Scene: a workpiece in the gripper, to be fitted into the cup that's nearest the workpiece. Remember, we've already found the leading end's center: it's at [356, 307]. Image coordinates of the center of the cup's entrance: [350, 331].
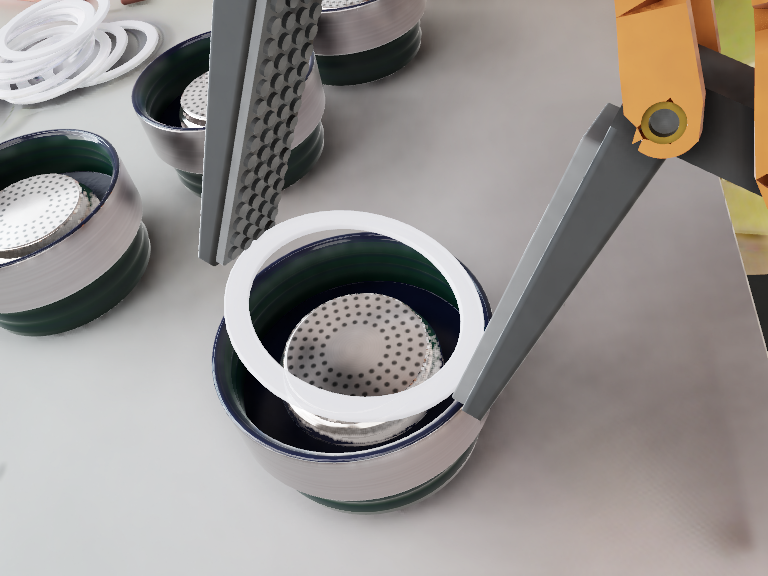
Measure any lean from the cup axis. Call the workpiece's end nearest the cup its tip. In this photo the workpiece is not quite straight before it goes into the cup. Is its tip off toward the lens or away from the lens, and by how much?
Away from the lens, 6°
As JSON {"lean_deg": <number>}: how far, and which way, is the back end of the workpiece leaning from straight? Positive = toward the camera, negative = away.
{"lean_deg": 6}
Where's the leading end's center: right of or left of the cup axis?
Right
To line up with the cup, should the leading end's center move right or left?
Left
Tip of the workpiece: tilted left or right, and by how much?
Left by 17°
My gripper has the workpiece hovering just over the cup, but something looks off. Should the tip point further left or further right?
Further right.
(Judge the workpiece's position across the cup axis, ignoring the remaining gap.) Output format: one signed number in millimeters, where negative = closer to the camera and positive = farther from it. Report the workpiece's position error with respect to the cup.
-1.8
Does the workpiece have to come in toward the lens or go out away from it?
out
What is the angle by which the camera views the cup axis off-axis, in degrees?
39
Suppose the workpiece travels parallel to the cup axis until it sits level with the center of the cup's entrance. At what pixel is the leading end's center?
[363, 333]
